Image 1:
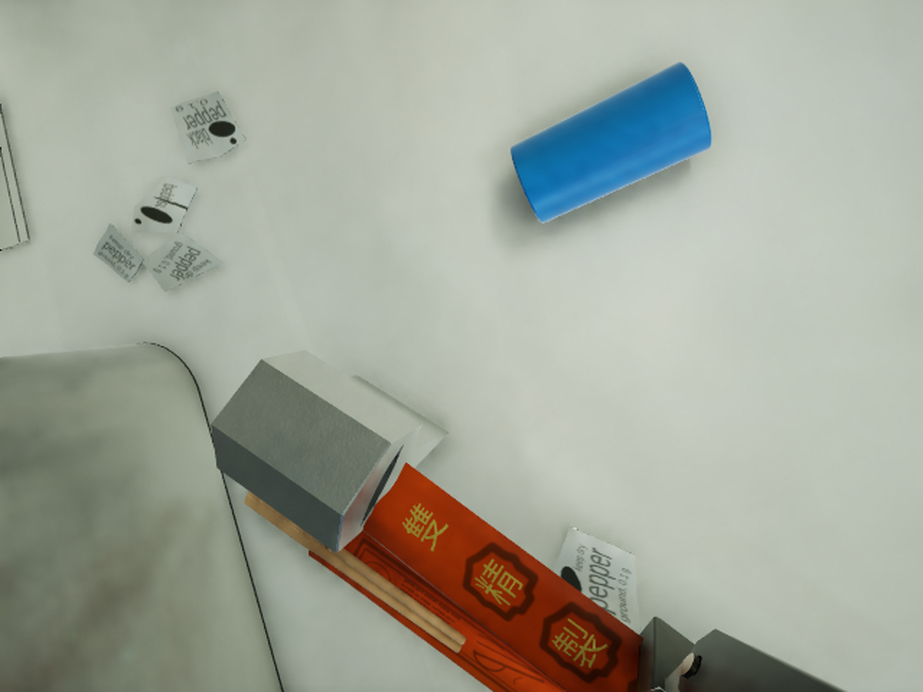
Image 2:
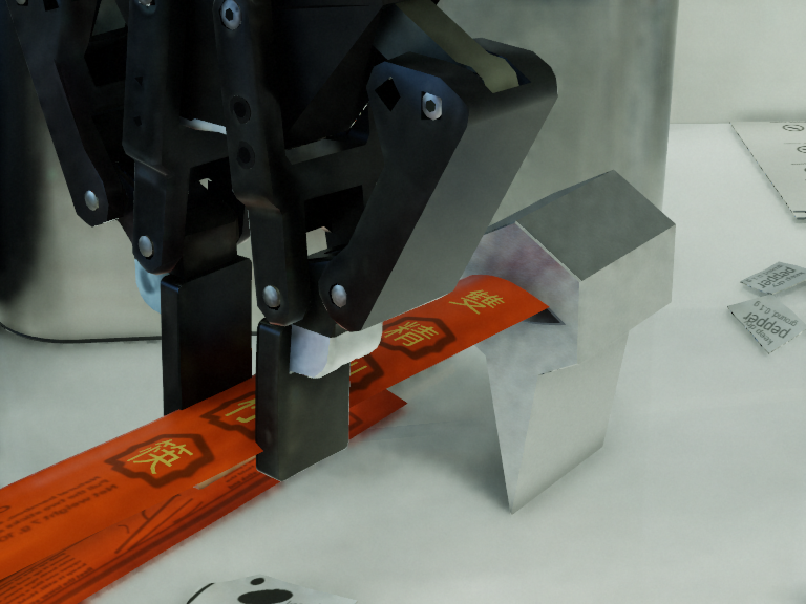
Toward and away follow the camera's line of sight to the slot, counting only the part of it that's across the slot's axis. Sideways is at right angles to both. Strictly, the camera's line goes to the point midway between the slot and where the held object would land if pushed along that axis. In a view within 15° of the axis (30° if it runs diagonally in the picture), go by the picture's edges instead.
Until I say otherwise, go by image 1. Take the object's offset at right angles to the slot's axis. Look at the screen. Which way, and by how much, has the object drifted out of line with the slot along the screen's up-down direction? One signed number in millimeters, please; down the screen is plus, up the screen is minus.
+2.2 mm
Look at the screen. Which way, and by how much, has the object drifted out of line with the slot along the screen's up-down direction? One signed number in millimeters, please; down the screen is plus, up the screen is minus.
+2.2 mm
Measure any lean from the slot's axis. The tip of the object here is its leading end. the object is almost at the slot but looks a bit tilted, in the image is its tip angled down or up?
its tip is angled up.
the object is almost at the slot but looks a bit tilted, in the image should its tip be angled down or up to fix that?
its tip should be angled down.
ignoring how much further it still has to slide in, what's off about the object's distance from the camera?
it's too close
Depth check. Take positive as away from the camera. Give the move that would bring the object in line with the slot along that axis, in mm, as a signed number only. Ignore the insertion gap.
+5.2
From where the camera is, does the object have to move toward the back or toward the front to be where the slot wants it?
back
